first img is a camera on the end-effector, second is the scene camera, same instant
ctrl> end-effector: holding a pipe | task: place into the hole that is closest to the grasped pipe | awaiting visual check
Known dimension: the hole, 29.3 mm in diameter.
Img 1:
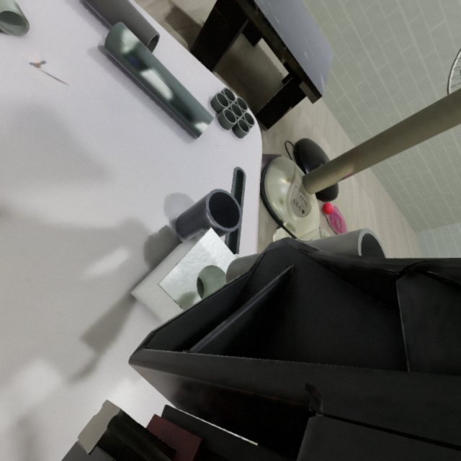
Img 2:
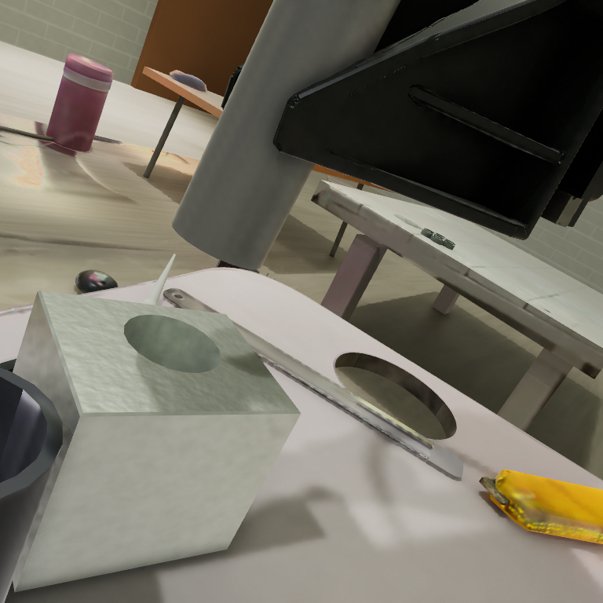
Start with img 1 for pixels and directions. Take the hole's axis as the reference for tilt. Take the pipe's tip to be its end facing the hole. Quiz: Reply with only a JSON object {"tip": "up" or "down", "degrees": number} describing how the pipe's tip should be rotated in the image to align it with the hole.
{"tip": "down", "degrees": 3}
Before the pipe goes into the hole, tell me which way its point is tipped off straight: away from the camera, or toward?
Away
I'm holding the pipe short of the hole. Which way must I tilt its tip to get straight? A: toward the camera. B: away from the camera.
A
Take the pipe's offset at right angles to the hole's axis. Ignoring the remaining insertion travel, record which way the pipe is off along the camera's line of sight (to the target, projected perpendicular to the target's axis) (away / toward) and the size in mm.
Toward, 0.6 mm
